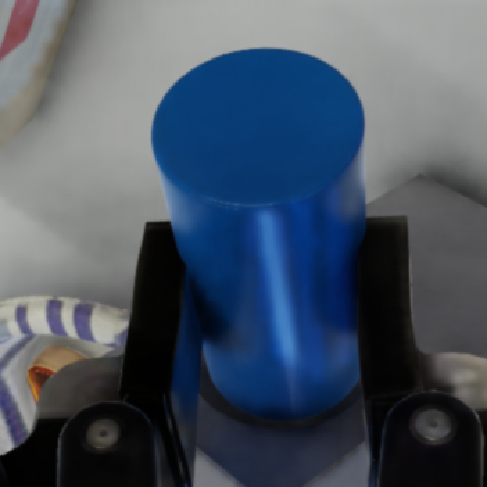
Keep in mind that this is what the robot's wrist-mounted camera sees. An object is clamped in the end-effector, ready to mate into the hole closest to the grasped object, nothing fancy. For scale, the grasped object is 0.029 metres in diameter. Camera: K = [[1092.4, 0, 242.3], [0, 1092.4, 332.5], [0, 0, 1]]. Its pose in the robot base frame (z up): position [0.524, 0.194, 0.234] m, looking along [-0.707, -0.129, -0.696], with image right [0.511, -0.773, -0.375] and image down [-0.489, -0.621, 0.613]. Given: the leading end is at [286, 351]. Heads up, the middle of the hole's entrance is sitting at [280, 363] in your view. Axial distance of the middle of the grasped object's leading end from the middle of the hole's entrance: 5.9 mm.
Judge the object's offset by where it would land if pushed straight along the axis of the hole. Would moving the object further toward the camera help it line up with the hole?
No
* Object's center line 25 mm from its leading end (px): [275, 271]
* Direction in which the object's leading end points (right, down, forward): [0.10, 0.53, 0.84]
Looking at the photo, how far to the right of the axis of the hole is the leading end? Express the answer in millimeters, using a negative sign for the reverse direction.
1.0
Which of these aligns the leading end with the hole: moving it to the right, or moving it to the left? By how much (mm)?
1.0 mm left
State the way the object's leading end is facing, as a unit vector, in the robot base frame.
[-0.80, -0.52, -0.30]
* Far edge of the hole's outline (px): [281, 305]
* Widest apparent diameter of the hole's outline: 181 px
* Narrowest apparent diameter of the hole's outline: 122 px
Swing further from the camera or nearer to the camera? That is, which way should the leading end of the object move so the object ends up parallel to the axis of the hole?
Nearer
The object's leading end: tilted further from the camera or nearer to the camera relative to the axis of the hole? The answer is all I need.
Further
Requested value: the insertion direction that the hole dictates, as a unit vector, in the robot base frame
[-0.82, -0.57, 0.00]
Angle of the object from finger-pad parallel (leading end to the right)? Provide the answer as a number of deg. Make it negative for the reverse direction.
1
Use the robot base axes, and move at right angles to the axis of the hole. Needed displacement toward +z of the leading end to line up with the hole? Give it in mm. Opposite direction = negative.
-2.6
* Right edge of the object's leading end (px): [367, 348]
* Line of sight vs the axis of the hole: 48 degrees
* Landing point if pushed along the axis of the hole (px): [286, 375]
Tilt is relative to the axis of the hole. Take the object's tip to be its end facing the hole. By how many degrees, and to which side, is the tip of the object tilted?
4° to the right
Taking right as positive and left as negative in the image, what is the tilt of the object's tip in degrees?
4°
